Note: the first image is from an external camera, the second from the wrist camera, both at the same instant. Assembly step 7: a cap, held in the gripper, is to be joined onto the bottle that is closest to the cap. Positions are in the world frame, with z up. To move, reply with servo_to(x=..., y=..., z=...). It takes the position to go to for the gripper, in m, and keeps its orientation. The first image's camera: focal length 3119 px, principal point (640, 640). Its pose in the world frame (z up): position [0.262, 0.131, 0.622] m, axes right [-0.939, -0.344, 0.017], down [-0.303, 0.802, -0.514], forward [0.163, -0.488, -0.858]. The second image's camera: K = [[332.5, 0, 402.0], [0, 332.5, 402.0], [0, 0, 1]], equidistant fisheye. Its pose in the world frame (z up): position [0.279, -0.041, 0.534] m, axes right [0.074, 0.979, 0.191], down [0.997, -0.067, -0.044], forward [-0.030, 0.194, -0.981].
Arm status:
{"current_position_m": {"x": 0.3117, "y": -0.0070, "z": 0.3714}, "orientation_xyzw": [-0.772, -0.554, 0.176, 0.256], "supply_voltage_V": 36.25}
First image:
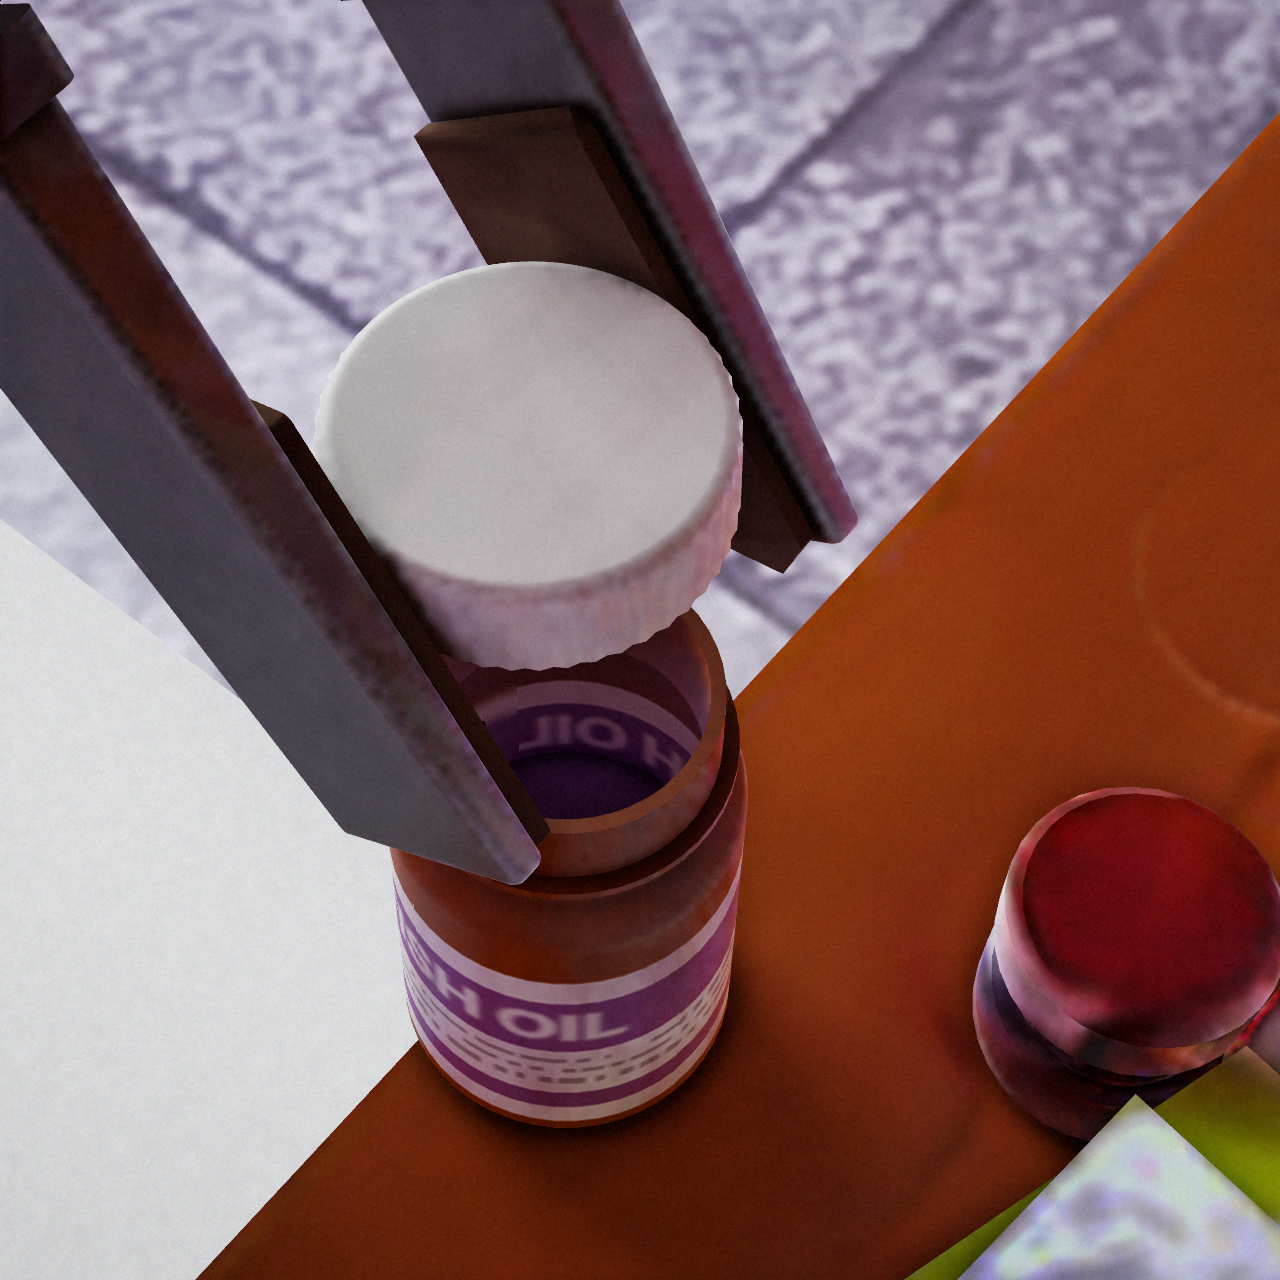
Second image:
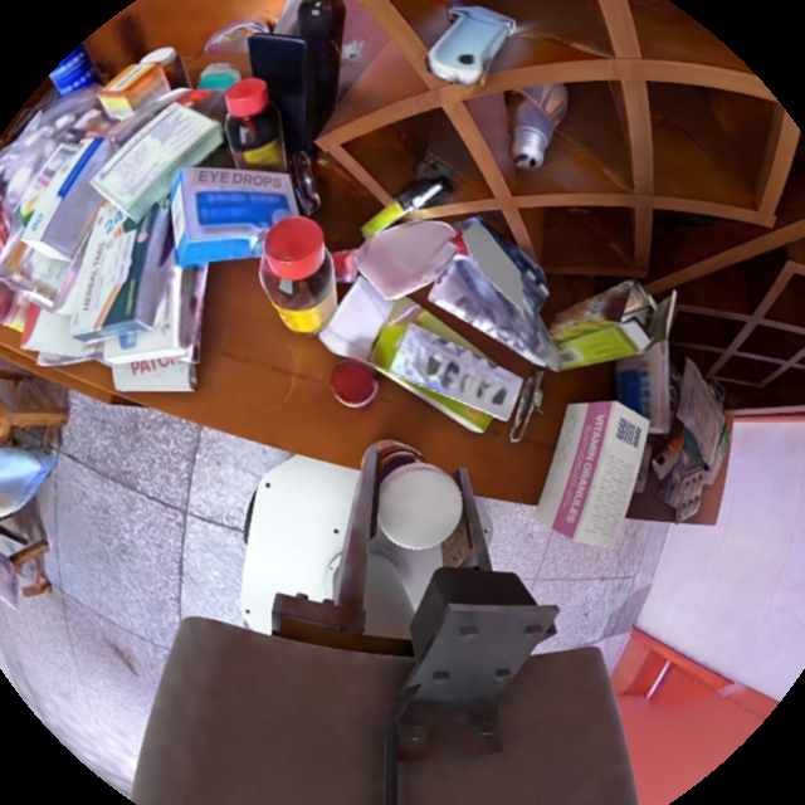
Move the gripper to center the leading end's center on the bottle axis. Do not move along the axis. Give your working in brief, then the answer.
Now at {"x": 0.3117, "y": -0.0070, "z": 0.3714}
Move by {"x": -0.0035, "y": 0.0012, "z": 0.0000}
x: 0.3117 - 0.0035 = 0.3082
y: -0.0070 + 0.0012 = -0.0058
z: 0.3714 + 0.0000 = 0.3714
Answer: servo_to(x=0.3082, y=-0.0058, z=0.3714)

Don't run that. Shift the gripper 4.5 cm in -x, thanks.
servo_to(x=0.2667, y=-0.0070, z=0.3714)
